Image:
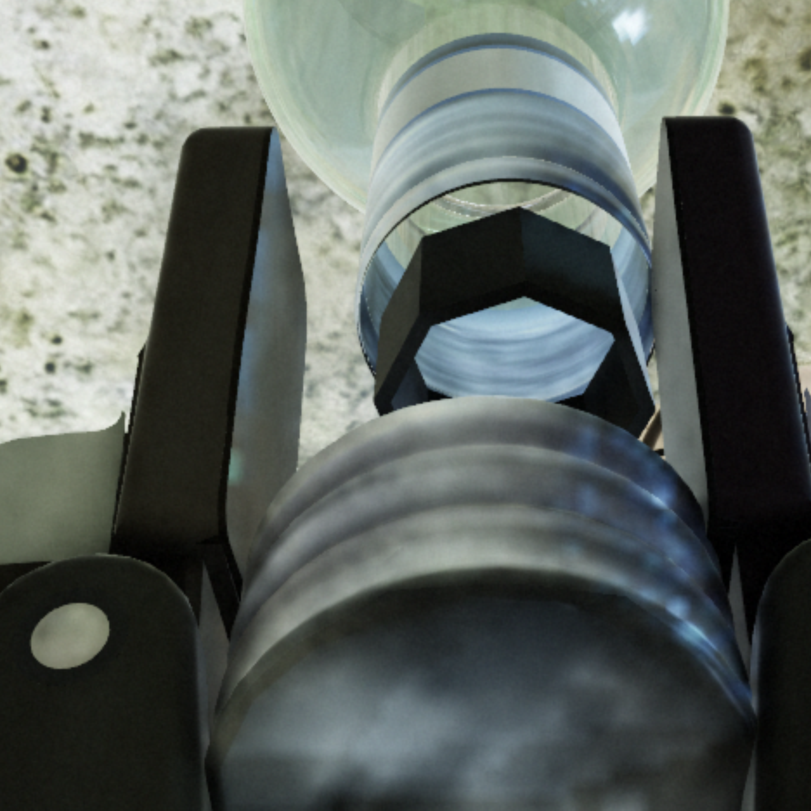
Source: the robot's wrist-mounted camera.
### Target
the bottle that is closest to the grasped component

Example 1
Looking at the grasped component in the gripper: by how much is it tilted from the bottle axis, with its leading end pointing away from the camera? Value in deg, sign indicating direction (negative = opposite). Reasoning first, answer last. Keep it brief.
Leading end at (485, 588)
10 mm back along its center line: (487, 699)
If it were straight, that would be at (488, 700)
The difference has a component of 1.7 px nearer to the camera
At about 13.11 px/mm, that's 1.7 / 13.11 = 0.1 mm
Its tail end leans asin(0.1 / 10) = 1° that way, so its leading end points further from the camera
Answer: 1
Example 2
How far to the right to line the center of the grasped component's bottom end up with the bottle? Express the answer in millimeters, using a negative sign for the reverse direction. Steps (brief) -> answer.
Leading end at (485, 588), bottle at (515, 407)
Gap along the axis ≈ 34.0 mm
Pushed straight on, it lands at (478, 328)
Its miss has a component of 33.4 px to the left
Scale that way ≈ 11.83 px/mm
Offset = 33.4 / 11.83 = 2.8 mm
Answer: 2.8
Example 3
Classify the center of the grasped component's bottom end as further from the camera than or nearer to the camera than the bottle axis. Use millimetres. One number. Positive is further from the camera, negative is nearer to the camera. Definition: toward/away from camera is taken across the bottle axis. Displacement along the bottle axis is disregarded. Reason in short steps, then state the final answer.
Leading end at (485, 588), bottle at (515, 407)
Gap along the axis ≈ 34.0 mm
Pushed straight on, it lands at (478, 328)
Its miss has a component of 80.8 px nearer to the camera
Scale that way ≈ 10.12 px/mm
Offset = 80.8 / 10.12 = 8.0 mm
Answer: -8.0
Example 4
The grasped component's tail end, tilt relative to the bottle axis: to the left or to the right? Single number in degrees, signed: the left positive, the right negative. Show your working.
Leading end at (485, 588)
10 mm back along its center line: (487, 699)
If it were straight, that would be at (488, 700)
The difference has a component of 0.9 px to the left
At about 17.56 px/mm, that's 0.9 / 17.56 = 0.1 mm
Its tail end leans asin(0.1 / 10) = 1° that way, so its leading end points to the right
Answer: 1
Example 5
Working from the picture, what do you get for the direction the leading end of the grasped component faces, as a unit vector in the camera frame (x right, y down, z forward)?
[-0.11, -0.47, 0.88]
